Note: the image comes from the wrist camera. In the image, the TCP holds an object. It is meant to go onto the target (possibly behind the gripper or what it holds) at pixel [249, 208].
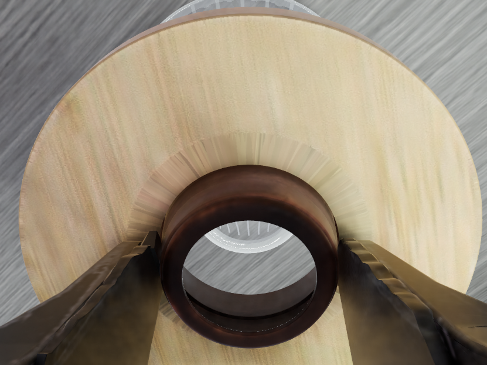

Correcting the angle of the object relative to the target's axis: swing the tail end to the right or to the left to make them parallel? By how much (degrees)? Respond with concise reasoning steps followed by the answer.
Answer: Leading end at (249, 223)
20 mm back along its center line: (249, 263)
If it were straight, that would be at (251, 268)
The difference has a component of 1.8 px to the left
At about 4.0 px/mm, that's 1.8 / 4.0 = 0.4 mm
Its tail end leans asin(0.4 / 20) = 1° that way, so its leading end points to the right
Final answer: Right, 1°
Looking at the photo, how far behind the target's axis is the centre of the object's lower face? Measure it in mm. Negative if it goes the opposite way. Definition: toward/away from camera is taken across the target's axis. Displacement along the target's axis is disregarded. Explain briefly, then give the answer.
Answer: Leading end at (249, 223), target at (249, 208)
Gap along the axis ≈ 8.5 mm
Pushed straight on, it lands at (248, 207)
Its miss has a component of 0.9 px toward the viewer
Scale that way ≈ 2.89 px/mm
Offset = 0.9 / 2.89 = 0.3 mm
Final answer: -0.3
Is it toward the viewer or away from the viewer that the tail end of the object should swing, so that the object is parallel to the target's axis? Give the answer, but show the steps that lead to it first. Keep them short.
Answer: If it were straight, the object would be seen about 34° from end-on
It's seen about 29° from end-on
Its tail end leans 34 - 29 = 5° toward the viewer, so its leading end points away from the viewer
Final answer: Away
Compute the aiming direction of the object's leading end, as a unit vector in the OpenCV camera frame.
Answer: [0.01, -0.36, 0.93]
